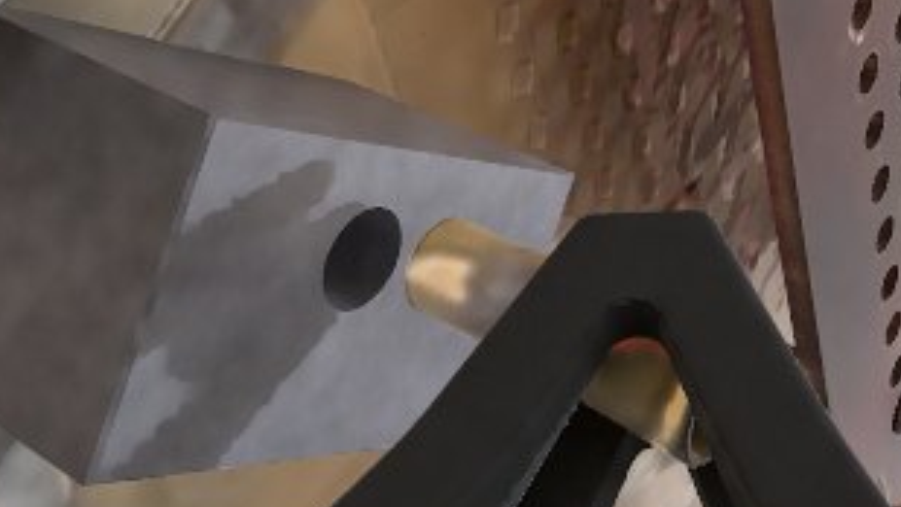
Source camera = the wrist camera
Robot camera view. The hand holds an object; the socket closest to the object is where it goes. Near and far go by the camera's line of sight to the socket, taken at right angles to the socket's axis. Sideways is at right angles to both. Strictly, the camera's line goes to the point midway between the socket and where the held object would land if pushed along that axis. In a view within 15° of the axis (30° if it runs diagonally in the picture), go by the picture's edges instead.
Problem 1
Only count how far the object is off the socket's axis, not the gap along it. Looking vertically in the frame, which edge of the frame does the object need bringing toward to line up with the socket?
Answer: The bottom edge
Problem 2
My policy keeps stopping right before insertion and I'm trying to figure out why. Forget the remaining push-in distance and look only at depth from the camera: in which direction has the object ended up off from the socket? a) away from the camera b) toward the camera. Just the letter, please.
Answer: b
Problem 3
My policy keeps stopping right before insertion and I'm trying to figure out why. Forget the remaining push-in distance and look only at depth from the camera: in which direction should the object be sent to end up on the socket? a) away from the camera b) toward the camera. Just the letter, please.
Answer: a
